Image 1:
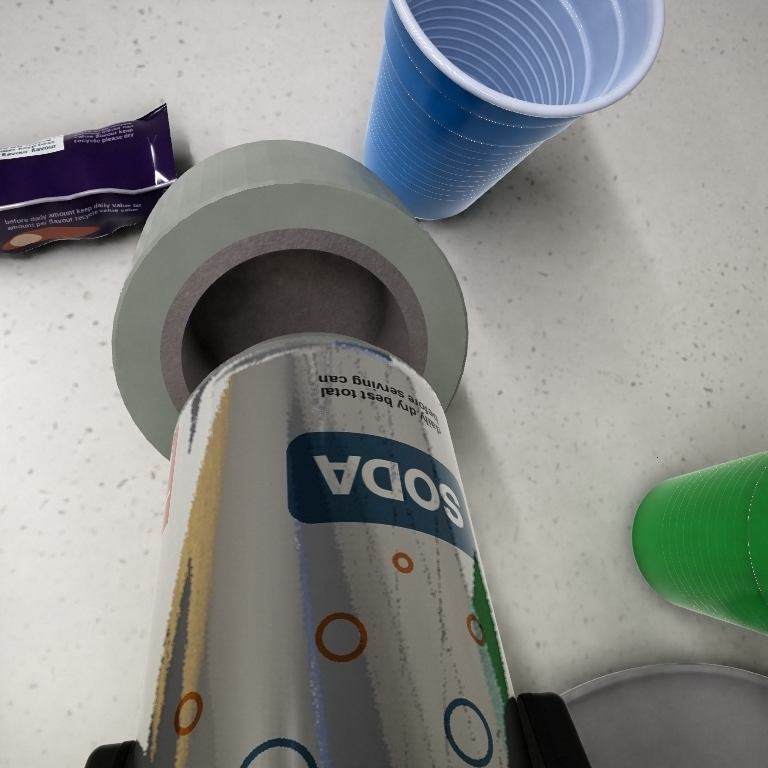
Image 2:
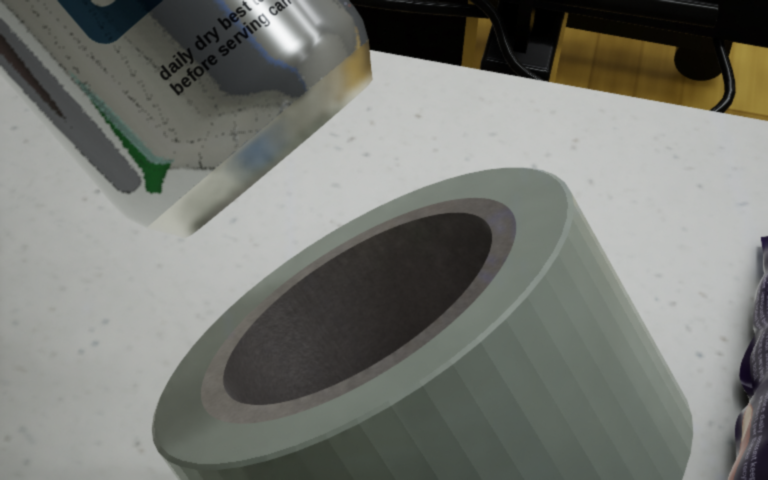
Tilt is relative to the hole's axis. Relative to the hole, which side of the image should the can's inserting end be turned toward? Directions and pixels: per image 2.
Left
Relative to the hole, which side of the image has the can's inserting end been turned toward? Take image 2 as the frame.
Right
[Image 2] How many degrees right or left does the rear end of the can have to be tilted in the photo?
8° right.
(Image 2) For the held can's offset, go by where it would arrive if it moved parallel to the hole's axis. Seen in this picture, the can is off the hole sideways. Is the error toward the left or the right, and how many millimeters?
Toward the right, 2.5 mm
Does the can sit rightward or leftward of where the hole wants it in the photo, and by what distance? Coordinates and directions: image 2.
Rightward, 2.5 mm
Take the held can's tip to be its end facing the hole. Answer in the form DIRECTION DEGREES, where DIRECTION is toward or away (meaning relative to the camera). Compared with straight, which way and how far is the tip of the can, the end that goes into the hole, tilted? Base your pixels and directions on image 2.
toward 14
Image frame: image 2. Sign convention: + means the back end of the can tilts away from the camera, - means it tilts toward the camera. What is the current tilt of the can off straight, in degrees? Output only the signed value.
+14
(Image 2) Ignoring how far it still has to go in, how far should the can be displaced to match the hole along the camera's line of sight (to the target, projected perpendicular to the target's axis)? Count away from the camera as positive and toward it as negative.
+2.6 mm
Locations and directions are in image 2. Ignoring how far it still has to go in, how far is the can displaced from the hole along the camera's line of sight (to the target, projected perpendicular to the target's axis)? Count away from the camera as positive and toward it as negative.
-2.6 mm
